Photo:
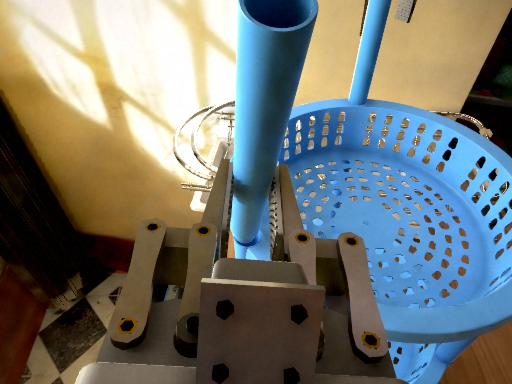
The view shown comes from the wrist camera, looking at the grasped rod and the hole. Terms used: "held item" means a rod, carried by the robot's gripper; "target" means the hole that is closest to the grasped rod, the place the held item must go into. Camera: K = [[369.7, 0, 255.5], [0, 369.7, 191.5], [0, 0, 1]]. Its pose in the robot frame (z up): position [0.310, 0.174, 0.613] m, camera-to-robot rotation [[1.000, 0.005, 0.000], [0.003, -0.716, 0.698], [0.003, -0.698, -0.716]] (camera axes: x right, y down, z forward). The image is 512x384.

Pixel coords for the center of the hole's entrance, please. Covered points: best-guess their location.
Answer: x=247, y=236
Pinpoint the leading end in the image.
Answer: x=244, y=233
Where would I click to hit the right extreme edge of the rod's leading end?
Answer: x=255, y=233
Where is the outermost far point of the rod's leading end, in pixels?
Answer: x=244, y=223
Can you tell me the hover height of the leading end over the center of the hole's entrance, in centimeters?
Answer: 0.5
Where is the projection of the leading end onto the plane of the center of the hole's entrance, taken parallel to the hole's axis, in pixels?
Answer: x=244, y=237
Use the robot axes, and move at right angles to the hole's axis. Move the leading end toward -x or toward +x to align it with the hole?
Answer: +x
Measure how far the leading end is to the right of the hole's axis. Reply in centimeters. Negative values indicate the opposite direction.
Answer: -0.2
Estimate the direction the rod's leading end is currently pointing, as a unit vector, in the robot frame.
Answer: [-0.07, 0.36, -0.93]
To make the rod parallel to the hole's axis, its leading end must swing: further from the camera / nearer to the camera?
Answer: nearer
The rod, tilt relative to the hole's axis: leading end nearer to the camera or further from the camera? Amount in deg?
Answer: 21° further
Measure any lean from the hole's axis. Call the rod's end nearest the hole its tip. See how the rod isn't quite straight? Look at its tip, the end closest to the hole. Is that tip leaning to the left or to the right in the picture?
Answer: Left
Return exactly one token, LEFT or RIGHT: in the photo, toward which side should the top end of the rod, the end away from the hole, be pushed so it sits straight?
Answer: LEFT
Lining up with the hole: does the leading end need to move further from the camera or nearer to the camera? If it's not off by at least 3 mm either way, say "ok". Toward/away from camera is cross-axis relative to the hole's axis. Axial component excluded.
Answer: ok
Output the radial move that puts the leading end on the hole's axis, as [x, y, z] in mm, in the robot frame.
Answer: [2.2, 0.4, 0.0]
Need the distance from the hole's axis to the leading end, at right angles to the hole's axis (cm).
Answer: 0.2
